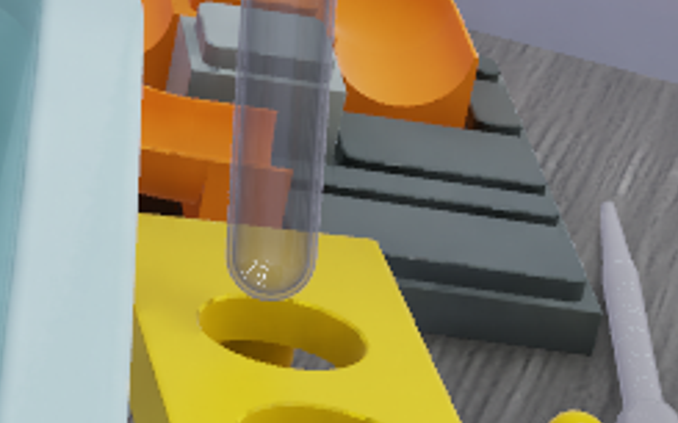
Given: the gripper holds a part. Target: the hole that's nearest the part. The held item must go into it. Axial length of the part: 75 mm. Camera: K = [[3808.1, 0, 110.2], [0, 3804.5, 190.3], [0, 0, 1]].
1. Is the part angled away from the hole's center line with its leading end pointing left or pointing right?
right

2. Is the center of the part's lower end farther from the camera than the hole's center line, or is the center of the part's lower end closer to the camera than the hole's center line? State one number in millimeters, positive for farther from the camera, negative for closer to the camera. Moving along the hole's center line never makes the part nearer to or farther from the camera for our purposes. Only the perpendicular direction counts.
-3.4

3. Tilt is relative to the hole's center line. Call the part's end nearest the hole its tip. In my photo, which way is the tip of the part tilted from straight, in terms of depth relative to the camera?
Toward the camera

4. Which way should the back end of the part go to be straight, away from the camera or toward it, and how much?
Toward the camera, 4 degrees.

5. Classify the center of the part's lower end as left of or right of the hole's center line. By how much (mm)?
2.6 mm left
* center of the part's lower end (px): [268, 298]
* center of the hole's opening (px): [282, 331]
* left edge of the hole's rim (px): [198, 313]
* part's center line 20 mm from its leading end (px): [278, 146]
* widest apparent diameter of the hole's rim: 170 px
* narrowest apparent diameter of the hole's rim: 67 px
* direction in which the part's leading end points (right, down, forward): [-0.05, 0.95, 0.29]
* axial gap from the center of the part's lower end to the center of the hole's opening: 5.4 mm
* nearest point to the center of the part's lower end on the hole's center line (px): [290, 293]
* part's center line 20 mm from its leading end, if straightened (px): [298, 153]
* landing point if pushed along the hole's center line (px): [260, 337]
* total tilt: 9°
